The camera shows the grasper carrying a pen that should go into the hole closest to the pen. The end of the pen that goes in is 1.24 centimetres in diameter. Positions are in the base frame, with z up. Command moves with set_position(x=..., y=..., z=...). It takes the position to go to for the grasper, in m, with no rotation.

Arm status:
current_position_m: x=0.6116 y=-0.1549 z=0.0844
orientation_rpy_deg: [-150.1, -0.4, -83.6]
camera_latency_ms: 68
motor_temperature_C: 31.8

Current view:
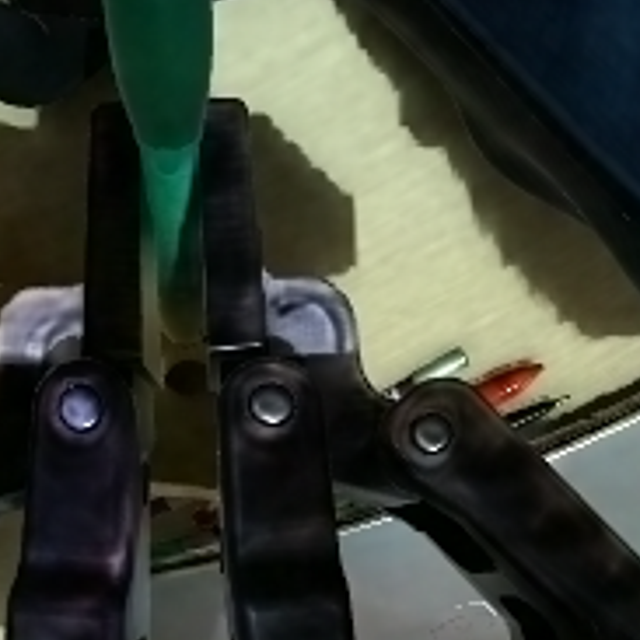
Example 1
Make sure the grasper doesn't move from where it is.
set_position(x=0.6116, y=-0.1549, z=0.0844)
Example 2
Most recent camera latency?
68 ms
